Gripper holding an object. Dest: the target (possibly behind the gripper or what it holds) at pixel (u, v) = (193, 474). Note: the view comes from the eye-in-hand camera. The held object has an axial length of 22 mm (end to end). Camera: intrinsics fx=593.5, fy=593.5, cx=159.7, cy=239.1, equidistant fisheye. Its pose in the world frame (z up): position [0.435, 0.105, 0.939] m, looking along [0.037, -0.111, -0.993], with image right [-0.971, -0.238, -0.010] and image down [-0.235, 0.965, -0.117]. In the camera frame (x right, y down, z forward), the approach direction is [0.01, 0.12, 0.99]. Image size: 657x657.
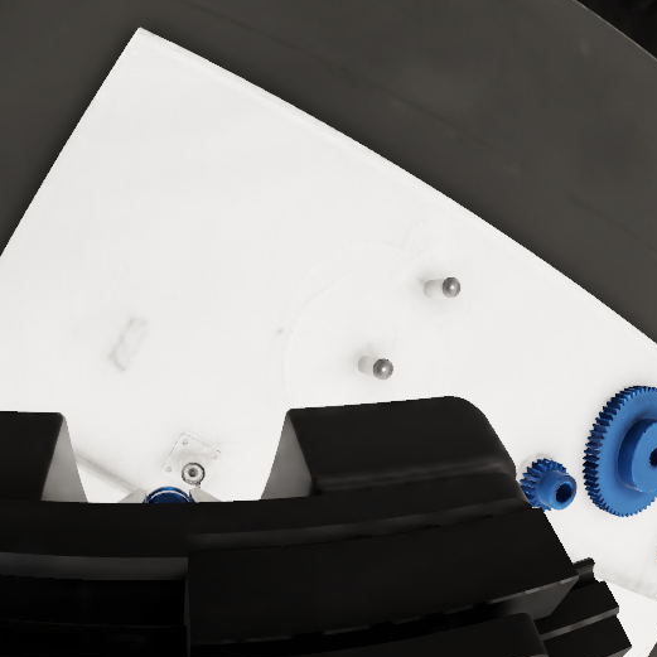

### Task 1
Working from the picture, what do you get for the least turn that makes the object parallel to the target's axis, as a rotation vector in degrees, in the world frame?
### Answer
[-12, -3, 0]

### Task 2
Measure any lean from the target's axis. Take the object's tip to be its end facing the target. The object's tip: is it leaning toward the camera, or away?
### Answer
away

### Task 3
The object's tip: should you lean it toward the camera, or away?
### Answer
toward

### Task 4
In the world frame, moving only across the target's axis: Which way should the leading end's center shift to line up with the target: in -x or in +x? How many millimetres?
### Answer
8.5 mm -x

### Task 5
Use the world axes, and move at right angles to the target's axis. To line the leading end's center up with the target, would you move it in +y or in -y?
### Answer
-y

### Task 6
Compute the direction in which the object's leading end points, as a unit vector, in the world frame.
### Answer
[-0.04, 0.21, -0.98]

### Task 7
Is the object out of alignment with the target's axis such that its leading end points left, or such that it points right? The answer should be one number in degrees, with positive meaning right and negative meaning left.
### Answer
-1.4

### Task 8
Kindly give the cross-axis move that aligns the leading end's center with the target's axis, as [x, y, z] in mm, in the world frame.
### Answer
[-8.5, -2.6, 0.0]

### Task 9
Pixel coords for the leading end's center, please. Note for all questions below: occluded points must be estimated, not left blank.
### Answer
[168, 509]

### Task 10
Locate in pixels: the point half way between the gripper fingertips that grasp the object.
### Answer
[165, 500]

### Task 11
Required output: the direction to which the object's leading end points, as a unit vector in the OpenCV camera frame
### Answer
[0.00, 0.33, 0.95]

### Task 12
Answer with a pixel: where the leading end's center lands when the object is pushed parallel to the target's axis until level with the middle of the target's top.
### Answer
[167, 475]
